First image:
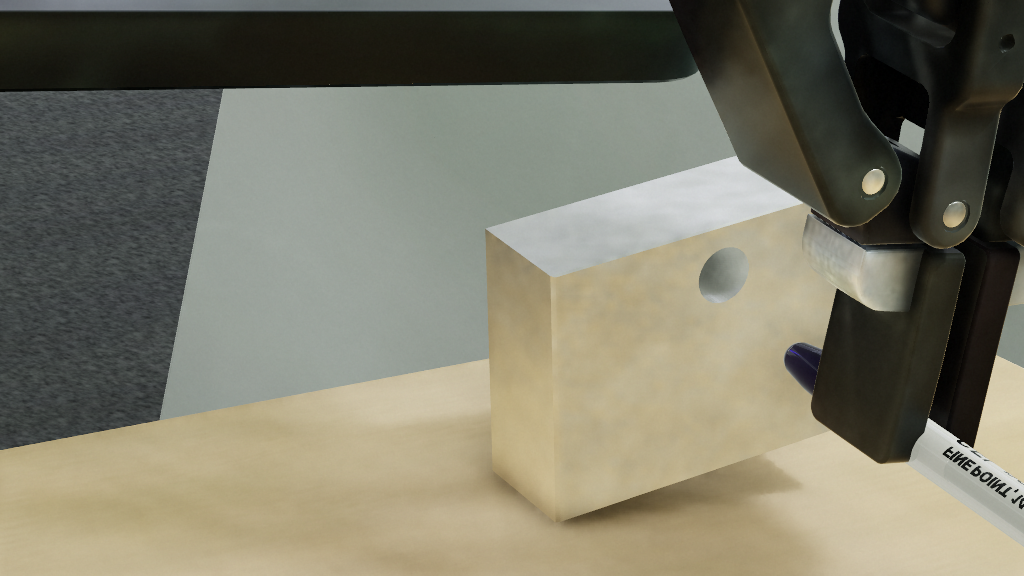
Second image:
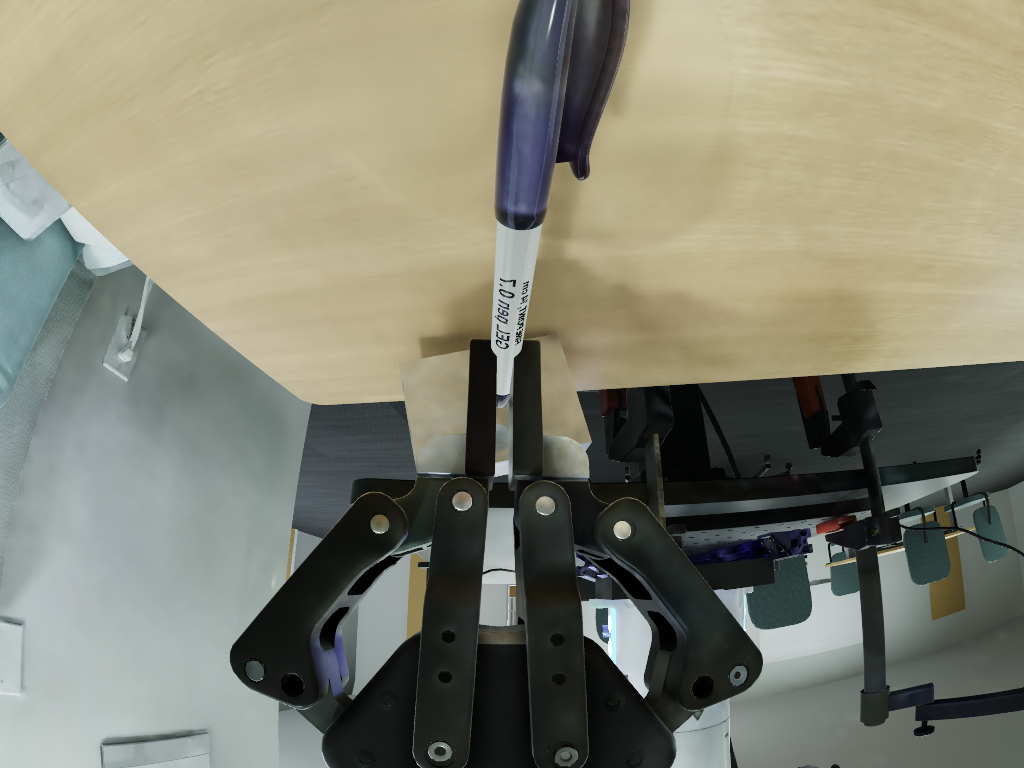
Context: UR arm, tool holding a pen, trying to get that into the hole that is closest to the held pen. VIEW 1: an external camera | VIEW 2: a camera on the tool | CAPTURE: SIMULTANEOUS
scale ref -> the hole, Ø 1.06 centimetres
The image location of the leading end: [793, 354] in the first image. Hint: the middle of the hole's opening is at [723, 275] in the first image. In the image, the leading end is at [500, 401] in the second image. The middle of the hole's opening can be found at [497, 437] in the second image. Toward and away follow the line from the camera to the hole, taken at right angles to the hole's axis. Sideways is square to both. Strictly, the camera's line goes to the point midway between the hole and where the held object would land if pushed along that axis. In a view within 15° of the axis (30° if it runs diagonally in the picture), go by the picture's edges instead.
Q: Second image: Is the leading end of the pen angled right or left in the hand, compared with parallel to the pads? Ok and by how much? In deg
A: 0 deg
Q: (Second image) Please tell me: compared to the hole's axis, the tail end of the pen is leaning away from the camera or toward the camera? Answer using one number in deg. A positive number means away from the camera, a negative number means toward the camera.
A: 0
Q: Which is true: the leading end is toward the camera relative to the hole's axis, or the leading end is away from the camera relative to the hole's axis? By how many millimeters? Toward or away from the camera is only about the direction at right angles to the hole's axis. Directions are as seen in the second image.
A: away, 4.9 mm
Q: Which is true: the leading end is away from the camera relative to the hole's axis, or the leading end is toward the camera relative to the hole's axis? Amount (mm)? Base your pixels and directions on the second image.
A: away, 4.9 mm
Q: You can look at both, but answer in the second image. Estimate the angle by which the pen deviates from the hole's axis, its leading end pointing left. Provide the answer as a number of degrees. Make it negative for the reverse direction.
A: 1
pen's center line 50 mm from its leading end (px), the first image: [969, 479]
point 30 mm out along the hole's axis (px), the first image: [823, 342]
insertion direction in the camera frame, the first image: [-0.52, -0.39, 0.77]
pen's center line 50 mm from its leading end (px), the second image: [509, 322]
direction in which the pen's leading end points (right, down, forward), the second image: [-0.07, 0.42, 0.91]
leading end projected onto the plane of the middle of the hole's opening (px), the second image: [498, 425]
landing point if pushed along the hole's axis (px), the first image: [716, 300]
